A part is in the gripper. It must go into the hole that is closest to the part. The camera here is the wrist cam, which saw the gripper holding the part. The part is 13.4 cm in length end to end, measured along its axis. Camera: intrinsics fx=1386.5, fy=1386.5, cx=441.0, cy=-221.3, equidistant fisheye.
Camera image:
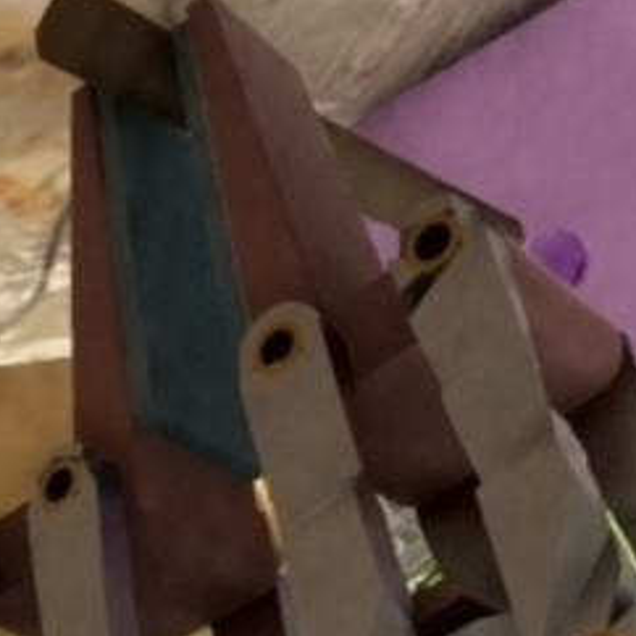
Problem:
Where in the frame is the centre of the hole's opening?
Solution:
[551, 265]
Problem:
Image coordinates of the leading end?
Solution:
[499, 242]
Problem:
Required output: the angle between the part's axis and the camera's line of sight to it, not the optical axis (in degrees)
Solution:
27 deg
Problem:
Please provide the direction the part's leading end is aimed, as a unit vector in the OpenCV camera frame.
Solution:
[0.44, 0.47, 0.76]
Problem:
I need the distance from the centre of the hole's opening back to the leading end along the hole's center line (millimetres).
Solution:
32.4 mm
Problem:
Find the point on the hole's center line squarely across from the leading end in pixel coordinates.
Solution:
[499, 241]
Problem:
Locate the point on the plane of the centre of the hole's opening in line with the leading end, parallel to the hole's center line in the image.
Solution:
[550, 266]
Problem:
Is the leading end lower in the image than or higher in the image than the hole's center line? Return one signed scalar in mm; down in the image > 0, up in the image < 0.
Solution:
0.3
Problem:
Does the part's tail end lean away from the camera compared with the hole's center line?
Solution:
yes
